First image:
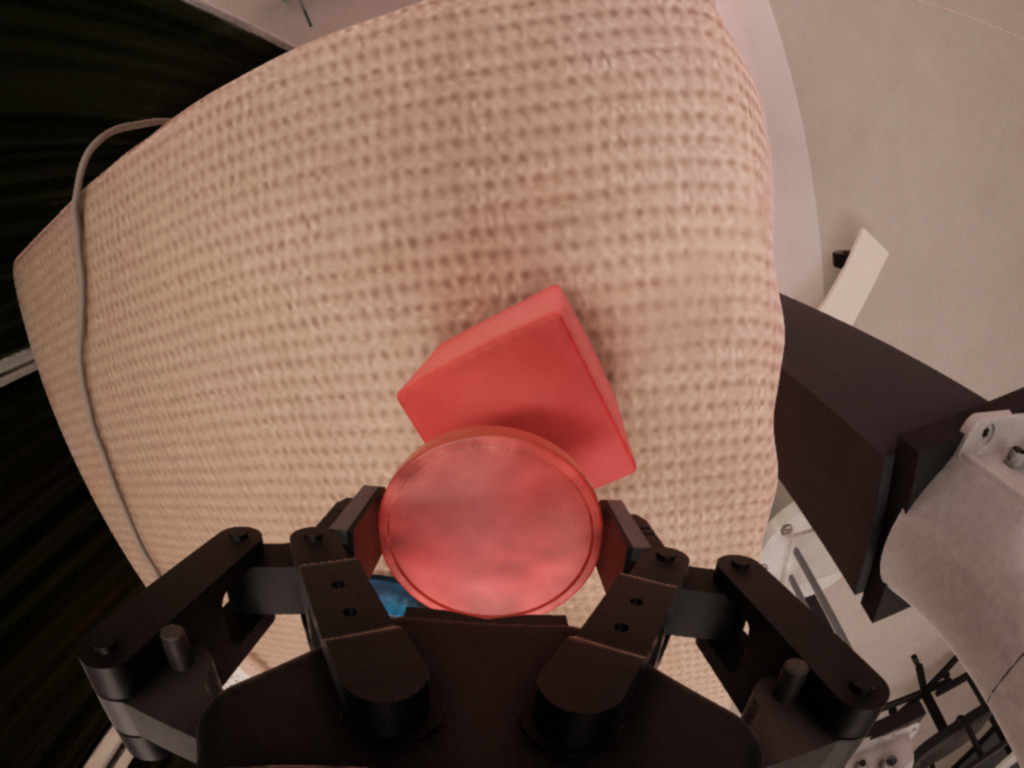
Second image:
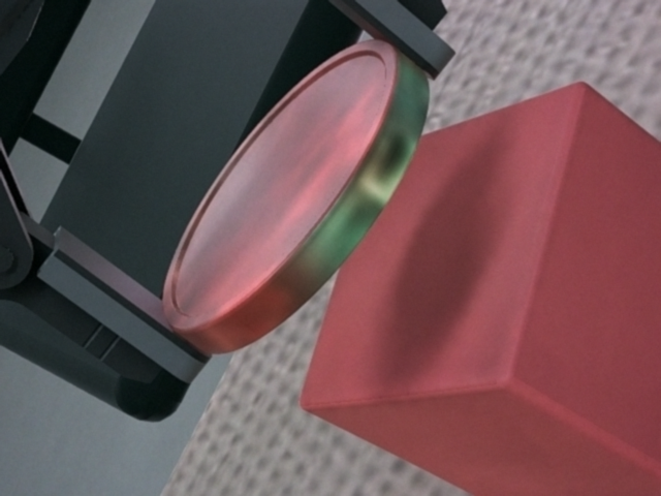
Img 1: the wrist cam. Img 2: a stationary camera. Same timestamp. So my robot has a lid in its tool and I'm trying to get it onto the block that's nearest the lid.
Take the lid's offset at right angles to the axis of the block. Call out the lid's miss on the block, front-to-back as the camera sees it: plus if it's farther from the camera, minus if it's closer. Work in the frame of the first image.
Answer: +15.0 mm

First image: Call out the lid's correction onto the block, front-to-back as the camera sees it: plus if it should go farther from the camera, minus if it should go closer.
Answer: -15.0 mm

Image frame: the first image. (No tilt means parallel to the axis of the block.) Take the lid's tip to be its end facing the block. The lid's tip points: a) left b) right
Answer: a

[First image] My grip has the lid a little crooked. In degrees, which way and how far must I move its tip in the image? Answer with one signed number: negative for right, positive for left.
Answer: -5°

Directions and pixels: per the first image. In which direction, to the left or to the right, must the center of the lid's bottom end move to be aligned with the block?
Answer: right

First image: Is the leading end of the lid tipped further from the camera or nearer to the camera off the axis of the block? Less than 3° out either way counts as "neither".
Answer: further

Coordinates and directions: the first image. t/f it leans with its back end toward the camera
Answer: true
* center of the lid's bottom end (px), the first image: (490,528)
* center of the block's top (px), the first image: (516,435)
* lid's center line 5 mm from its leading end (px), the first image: (490,536)
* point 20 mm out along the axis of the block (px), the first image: (511,461)
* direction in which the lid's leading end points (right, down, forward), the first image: [-0.01, -0.24, 0.97]
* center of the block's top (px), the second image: (429,250)
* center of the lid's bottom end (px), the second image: (306,205)
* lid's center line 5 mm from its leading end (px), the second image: (287,190)
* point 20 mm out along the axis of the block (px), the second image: (362,209)
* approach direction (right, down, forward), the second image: [0.76, 0.45, 0.47]
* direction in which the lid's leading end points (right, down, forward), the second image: [0.74, 0.57, 0.36]
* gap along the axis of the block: 39.1 mm
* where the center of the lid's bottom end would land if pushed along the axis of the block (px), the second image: (447,290)
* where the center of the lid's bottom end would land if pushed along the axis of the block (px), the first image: (503,466)
